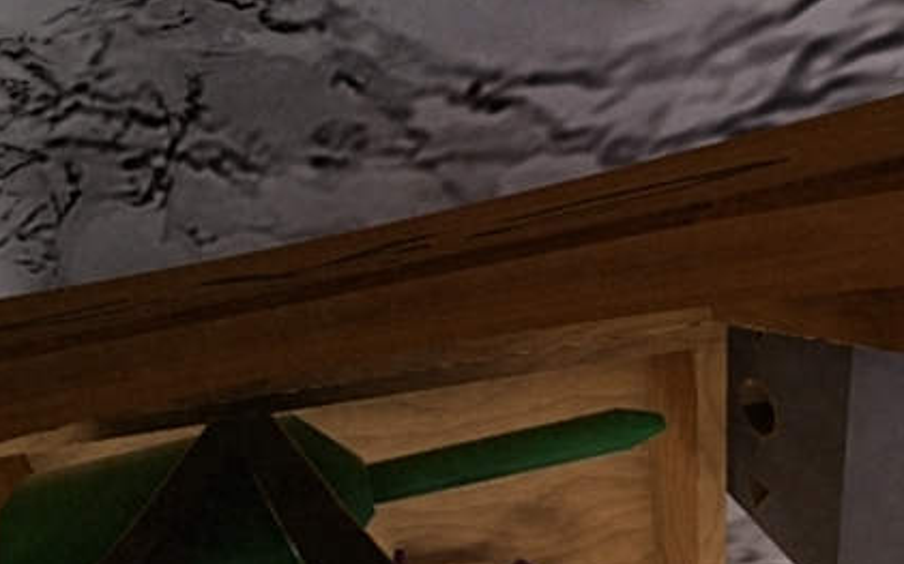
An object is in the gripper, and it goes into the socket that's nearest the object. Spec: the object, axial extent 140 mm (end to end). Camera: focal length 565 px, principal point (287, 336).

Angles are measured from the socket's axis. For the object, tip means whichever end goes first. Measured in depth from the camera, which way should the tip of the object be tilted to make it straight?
Toward the camera

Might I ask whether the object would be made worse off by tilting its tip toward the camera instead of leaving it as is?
No

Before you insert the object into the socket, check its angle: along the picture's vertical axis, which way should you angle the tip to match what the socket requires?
Down

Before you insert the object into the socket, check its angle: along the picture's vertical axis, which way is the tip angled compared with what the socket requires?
Up

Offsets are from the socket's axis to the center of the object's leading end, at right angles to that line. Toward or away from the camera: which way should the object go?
Away from the camera
